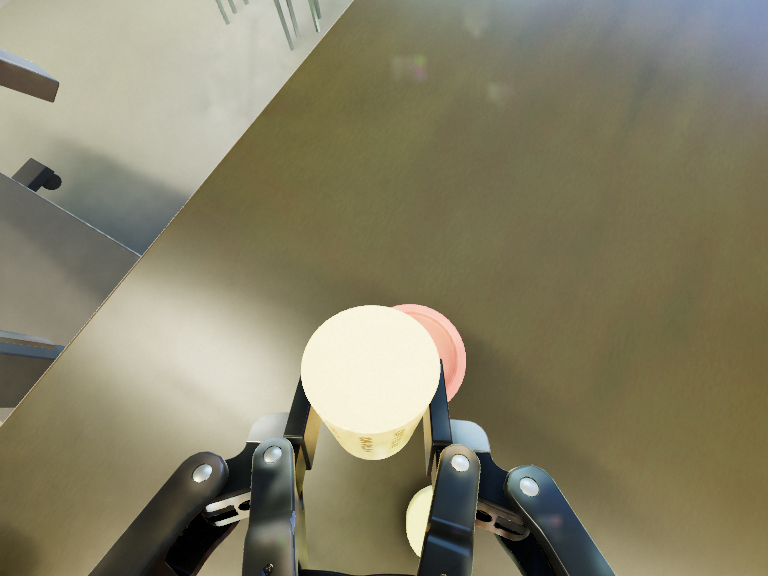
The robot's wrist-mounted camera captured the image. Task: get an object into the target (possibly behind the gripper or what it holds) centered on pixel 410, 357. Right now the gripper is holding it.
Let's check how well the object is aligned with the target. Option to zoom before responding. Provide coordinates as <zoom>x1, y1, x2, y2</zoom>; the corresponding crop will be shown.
<zoom>100, 186, 490, 576</zoom>
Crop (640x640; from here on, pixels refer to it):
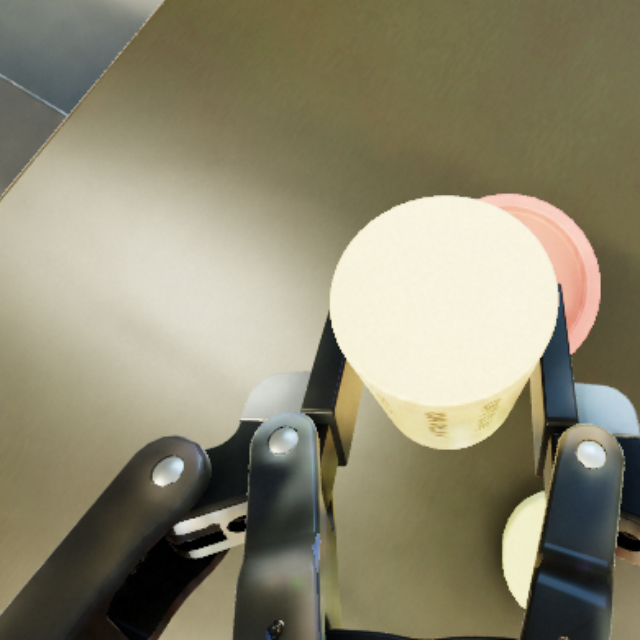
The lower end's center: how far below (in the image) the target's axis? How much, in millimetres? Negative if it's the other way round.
26.1
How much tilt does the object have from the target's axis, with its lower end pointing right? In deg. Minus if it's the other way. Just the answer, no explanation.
-3
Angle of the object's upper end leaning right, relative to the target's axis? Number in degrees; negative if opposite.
3
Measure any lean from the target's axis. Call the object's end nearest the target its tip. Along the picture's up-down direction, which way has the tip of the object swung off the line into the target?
Downward
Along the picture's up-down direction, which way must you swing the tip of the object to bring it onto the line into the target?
Upward
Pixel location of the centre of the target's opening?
x=508, y=281
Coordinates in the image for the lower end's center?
x=449, y=375
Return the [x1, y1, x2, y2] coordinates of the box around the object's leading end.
[379, 311, 518, 450]
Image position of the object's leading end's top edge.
x=450, y=310
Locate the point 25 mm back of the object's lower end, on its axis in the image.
x=447, y=340
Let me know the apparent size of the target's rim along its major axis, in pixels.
157
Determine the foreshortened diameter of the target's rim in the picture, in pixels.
152
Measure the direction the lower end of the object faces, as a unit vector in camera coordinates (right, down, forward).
[-0.01, 0.62, 0.79]
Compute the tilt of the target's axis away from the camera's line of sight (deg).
7
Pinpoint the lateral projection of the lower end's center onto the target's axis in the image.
x=509, y=278
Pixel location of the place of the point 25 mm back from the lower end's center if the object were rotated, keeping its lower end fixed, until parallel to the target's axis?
x=439, y=379
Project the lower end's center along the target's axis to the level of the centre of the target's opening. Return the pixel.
x=451, y=374
